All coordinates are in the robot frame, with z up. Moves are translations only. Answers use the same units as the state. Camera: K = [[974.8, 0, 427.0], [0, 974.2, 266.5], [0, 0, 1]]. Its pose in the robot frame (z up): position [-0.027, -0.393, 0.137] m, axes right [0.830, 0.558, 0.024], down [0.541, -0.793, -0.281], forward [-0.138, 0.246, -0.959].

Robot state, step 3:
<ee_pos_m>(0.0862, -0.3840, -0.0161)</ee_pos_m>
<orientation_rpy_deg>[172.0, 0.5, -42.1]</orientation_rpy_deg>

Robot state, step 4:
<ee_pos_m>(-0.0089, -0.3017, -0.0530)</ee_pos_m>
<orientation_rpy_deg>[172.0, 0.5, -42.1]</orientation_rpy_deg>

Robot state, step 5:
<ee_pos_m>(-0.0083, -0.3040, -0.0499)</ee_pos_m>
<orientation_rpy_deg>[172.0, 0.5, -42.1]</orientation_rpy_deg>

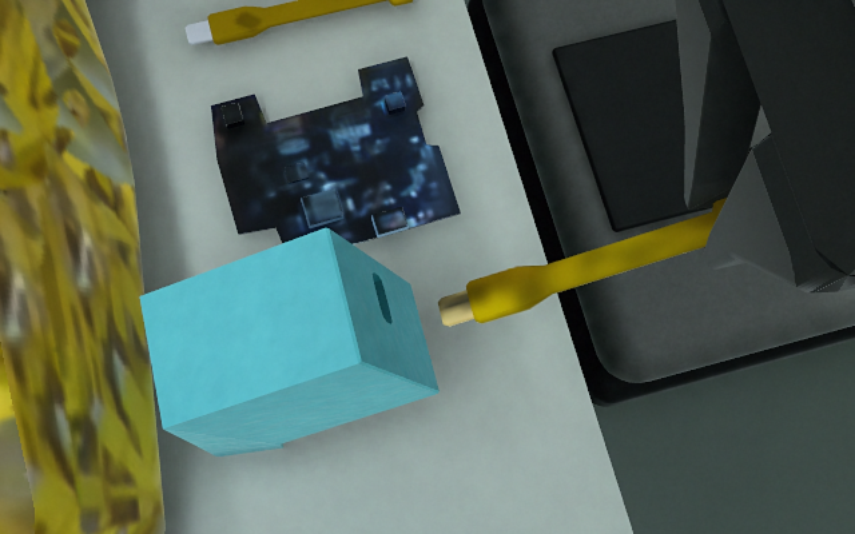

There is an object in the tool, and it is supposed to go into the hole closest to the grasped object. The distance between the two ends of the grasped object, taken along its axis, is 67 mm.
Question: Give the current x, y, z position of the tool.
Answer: (-0.0083, -0.3040, -0.0499)
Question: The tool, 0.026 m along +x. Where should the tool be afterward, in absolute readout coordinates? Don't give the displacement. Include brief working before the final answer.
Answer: Now at (-0.0083, -0.3040, -0.0499)
Move by (0.0260, 0.0000, 0.0000)
x: -0.0083 + 0.0260 = 0.0177
y: -0.3040 + 0.0000 = -0.3040
z: -0.0499 + 0.0000 = -0.0499
Answer: (0.0177, -0.3040, -0.0499)
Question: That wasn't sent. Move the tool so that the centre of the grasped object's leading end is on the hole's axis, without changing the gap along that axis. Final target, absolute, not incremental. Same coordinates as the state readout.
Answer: (-0.0140, -0.2982, -0.0519)
